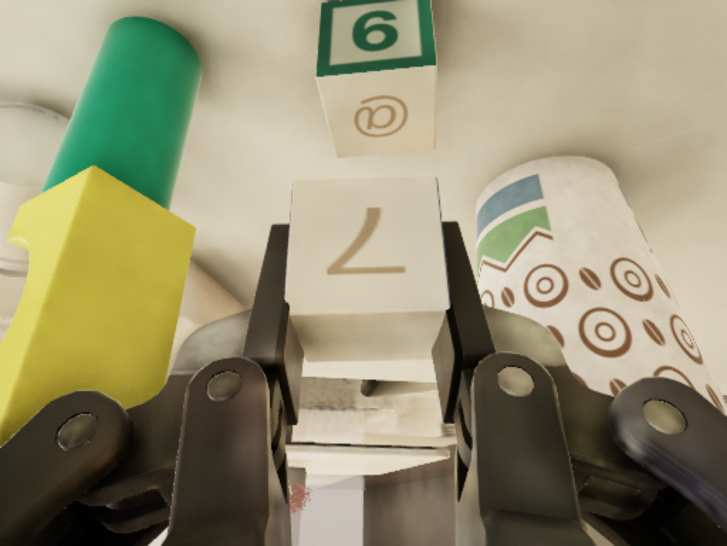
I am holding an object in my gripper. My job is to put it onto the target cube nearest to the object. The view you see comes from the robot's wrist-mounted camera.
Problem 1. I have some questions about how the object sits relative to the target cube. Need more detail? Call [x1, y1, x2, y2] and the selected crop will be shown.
[210, 50, 640, 480]
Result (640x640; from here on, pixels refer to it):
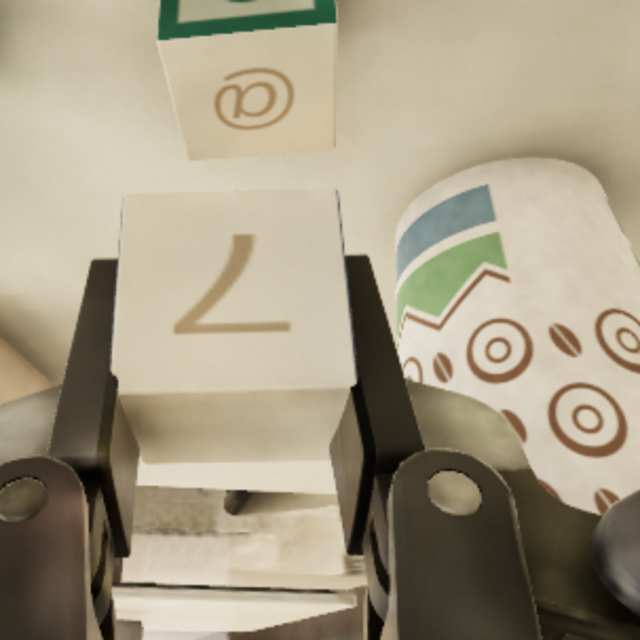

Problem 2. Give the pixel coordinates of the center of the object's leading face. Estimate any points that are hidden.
(232, 249)

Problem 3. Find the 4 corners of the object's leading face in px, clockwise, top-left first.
(121, 192), (339, 185), (320, 295), (150, 299)

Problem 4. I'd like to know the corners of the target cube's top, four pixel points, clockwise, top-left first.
(154, 39), (339, 20), (336, 150), (186, 163)

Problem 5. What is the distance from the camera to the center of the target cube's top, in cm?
13.3 cm

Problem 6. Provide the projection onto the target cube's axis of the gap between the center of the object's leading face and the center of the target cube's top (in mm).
34.0 mm

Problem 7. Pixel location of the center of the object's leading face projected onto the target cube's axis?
(256, 256)

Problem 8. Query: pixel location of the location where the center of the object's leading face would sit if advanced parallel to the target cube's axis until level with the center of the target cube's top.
(233, 93)

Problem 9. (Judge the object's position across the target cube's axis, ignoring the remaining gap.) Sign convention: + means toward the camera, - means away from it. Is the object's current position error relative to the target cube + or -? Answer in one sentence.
The error is +.

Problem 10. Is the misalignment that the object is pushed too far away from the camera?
No

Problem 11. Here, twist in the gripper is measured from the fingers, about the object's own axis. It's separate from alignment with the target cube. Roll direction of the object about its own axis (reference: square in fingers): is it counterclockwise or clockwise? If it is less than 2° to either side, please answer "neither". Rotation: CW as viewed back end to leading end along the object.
neither

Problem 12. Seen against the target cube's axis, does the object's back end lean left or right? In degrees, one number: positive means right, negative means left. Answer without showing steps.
+0.8

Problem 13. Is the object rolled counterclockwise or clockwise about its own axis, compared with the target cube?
Clockwise

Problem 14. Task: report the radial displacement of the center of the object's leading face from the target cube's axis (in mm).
4.2 mm
